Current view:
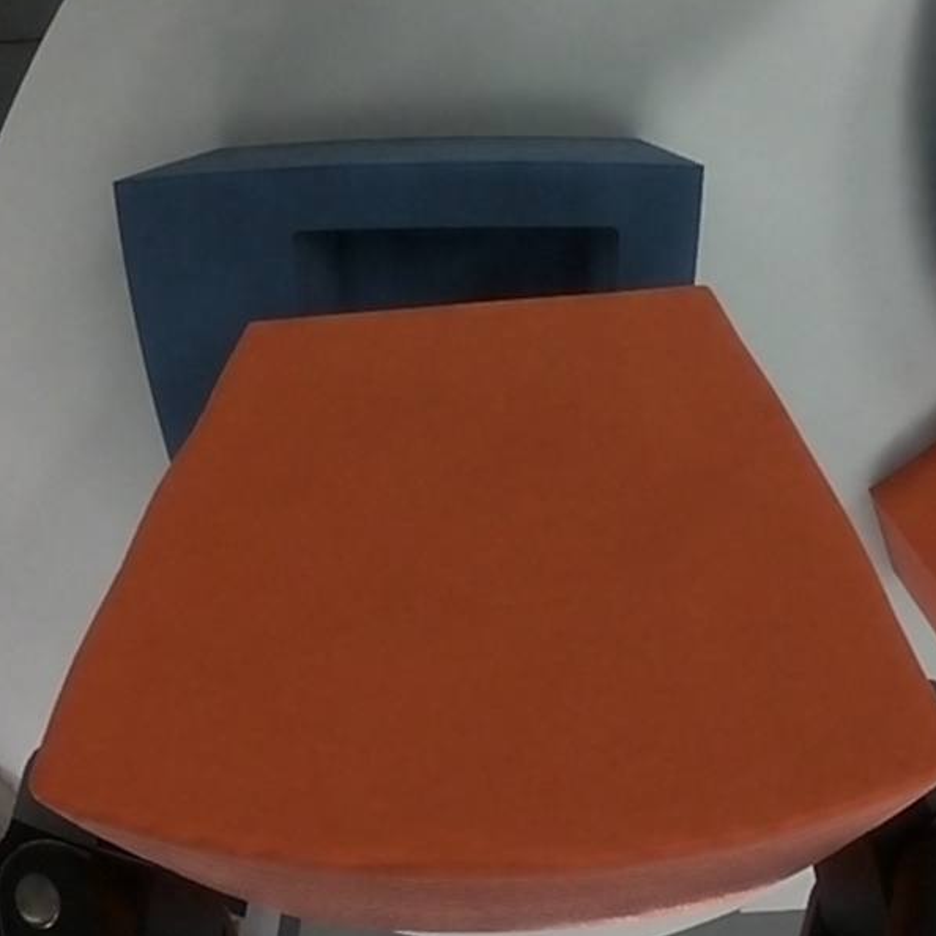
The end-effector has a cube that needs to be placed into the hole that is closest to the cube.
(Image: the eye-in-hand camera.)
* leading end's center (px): (495, 479)
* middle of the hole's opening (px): (457, 386)
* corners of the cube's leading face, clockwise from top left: (247, 319), (709, 280), (670, 576), (354, 599)
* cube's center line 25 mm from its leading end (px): (500, 620)
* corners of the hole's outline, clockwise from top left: (290, 230), (620, 226), (599, 509), (329, 510)
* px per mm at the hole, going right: 5.1
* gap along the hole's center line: 32.1 mm
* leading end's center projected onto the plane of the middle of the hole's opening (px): (494, 383)
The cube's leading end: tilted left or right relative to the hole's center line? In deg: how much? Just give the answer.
1° left
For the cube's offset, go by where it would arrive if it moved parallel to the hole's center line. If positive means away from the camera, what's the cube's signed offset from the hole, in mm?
-1.0 mm
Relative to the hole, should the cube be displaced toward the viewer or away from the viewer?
Away from the viewer
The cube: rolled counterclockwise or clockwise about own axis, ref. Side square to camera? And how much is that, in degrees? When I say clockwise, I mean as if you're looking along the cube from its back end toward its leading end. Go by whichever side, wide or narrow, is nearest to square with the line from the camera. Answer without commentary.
4° counterclockwise
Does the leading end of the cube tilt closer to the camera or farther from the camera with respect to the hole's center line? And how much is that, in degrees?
10° closer
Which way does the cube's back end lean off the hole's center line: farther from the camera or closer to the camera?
farther
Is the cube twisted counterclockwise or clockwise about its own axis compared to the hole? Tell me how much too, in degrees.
5° counterclockwise
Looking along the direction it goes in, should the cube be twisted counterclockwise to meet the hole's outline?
No.
